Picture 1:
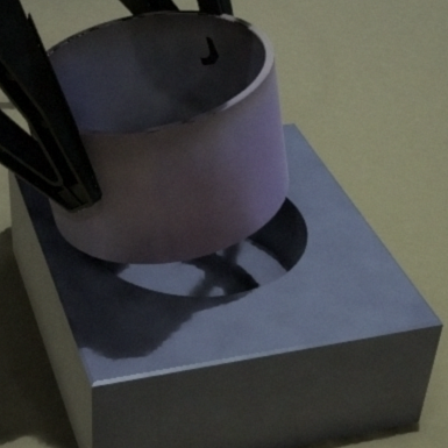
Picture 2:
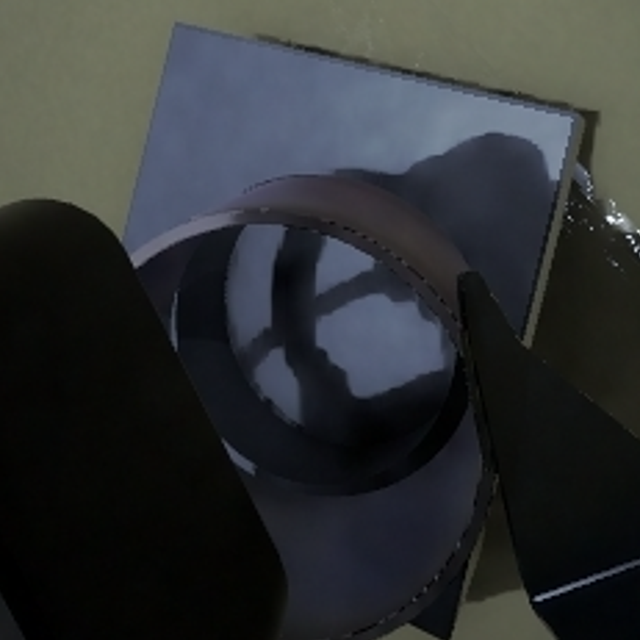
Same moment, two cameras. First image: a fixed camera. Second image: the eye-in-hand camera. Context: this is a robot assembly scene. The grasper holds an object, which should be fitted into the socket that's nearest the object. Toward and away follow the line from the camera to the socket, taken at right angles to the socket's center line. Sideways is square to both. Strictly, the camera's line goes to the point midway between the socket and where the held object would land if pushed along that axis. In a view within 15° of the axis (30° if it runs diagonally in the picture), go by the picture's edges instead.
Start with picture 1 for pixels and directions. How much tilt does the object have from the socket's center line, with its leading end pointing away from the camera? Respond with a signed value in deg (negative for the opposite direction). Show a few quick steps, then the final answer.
Leading end at (171, 192)
30 mm back along its center line: (156, 116)
If it were straight, that would be at (174, 115)
The difference has a component of 0.4 px closer to the camera
At about 1.51 px/mm, that's 0.4 / 1.51 = 0.3 mm
Its tail end leans asin(0.3 / 30) = 1° that way, so its leading end points farther from the camera
So: +1
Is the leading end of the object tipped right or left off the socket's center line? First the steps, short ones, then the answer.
Leading end at (171, 192)
30 mm back along its center line: (156, 116)
If it were straight, that would be at (174, 115)
The difference has a component of 18.5 px left
At about 3.04 px/mm, that's 18.5 / 3.04 = 6.1 mm
Its tail end leans asin(6.1 / 30) = 12° that way, so its leading end points right
So: Right
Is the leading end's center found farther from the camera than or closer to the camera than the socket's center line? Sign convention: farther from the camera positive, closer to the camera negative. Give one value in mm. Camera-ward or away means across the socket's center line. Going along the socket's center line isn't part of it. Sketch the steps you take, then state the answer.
Picture 1: leading end at (171, 192), socket at (194, 225)
Picture 2: leading end at (320, 341), socket at (306, 326)
Let g be the gap along the axis, d the offset away from picture 1's camera, and s the offset to the right in picture 1
s ≈ -8.8 mm
In picture 1 it looks 10.9 mm out along the axis: 0.82 g + 0.57 d + 0.01 s = 10.9
In picture 2 it looks -1.3 mm out along the axis: 0.44 g + 0.81 d + 0.4 s = -1.3
Solving: g = 18.5 mm, d = -7.3 mm
So: -7.3
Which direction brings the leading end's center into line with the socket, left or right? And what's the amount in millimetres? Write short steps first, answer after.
Leading end at (171, 192), socket at (194, 225)
Gap along the axis ≈ 18.2 mm
Pushed straight in, it lands at (169, 235)
Its miss has a component of 24.5 px left
Scale that way ≈ 2.79 px/mm
Offset = 24.5 / 2.79 = 8.8 mm
So: Right, 8.8 mm
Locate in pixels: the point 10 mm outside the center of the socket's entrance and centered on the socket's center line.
(195, 202)
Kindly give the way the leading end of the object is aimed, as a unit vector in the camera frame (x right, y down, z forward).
[0.13, 0.76, 0.64]
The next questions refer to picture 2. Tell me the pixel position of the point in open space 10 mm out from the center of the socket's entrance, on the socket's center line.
(291, 335)
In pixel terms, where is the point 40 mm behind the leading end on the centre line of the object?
(277, 415)
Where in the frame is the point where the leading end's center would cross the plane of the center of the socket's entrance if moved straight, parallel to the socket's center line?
(345, 325)
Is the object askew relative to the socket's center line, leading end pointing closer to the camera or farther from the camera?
Farther
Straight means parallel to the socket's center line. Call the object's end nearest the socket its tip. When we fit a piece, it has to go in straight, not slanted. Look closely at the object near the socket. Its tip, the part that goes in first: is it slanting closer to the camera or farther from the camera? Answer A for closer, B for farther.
B
